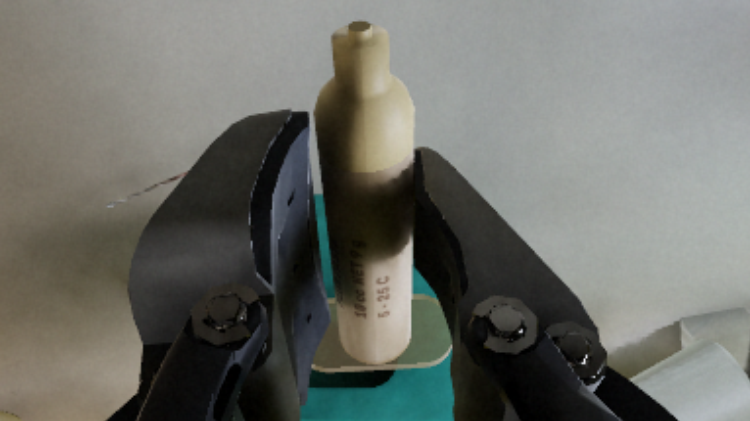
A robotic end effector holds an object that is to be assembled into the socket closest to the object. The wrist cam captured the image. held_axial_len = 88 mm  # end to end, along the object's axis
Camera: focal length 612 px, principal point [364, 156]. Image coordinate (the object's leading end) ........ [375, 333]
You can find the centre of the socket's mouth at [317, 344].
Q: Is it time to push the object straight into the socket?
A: Not yet. Swing the object's back end 7 degrees to the right and 2 degrees nearer to the camera, pivoting on its leading end. Shift the object 14 mm to the left and 2 mm nearer to the camera. Then slide it straight in.
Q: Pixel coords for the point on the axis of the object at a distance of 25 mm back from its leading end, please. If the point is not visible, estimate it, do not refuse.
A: [372, 271]
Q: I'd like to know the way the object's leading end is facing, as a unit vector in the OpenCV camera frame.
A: [0.04, 0.76, 0.65]
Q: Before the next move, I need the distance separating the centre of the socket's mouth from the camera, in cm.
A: 16.8 cm
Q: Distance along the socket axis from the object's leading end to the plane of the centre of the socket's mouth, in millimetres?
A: 6 mm
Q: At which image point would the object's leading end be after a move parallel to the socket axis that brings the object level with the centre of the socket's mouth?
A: [373, 345]
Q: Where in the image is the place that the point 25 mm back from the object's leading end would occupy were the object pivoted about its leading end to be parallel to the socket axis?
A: [385, 276]
